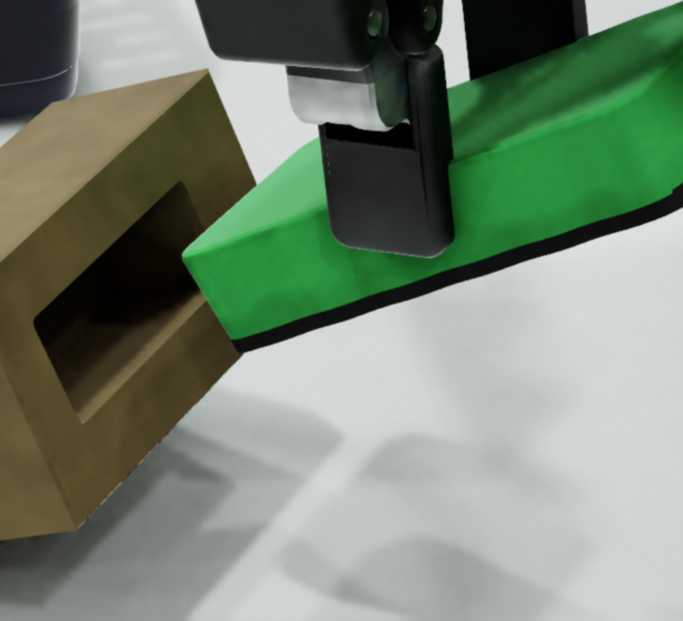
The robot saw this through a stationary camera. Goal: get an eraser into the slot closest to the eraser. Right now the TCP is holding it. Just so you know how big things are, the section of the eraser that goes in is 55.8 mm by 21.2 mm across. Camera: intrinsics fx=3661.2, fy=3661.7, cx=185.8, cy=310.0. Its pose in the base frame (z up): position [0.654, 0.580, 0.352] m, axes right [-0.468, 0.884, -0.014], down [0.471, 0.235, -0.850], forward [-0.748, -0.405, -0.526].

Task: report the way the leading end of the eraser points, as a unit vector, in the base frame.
[-0.01, -0.85, -0.53]
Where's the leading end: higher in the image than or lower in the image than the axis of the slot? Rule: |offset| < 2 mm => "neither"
Higher
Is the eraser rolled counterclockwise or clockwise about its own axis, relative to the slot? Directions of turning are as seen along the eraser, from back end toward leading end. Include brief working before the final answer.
Across its leading end, its midline runs from [238, 198] to [291, 296]
Matched to the slot, that would run from [237, 199] to [292, 295]
So it's rolled about 2° clockwise
Answer: Clockwise
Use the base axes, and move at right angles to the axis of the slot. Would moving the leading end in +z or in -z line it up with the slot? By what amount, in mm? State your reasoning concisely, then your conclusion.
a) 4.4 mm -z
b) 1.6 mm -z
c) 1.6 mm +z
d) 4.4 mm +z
Move down in the image ≈ 5.1 mm, along [0.37, 0.38, -0.84]
Move away from the camera ≈ -25.5 mm, along [-0.93, 0.15, -0.34]
z: 5.1 × -0.84 + -25.5 × -0.34 = 4.4 mm
Answer: d
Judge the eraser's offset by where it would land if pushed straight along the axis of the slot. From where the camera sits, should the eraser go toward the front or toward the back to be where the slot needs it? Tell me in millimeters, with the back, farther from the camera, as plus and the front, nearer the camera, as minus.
-25.5 mm
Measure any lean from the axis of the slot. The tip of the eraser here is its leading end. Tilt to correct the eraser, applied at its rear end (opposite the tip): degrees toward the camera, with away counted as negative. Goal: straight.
-3°
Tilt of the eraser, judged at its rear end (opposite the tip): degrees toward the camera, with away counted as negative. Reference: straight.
3°
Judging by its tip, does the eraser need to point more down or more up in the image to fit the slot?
up
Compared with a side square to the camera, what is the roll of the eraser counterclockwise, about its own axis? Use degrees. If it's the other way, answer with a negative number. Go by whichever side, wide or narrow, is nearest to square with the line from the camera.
+15
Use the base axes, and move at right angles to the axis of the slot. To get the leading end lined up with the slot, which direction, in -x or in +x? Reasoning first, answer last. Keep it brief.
Move down in the image ≈ 5.1 mm, along [0.37, 0.38, -0.84]
Move away from the camera ≈ -25.5 mm, along [-0.93, 0.15, -0.34]
x: 5.1 × 0.37 + -25.5 × -0.93 = 25.6 mm
Answer: +x
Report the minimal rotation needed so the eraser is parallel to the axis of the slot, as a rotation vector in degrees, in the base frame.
[-8, 0, 0]
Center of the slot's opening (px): [132, 299]
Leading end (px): [265, 247]
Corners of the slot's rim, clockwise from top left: [31, 320], [182, 177], [226, 280], [80, 427]
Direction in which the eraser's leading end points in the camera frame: [-0.74, 0.25, 0.63]
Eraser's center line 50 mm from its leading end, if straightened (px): [493, 206]
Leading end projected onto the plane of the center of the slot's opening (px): [207, 258]
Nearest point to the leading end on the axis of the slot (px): [190, 289]
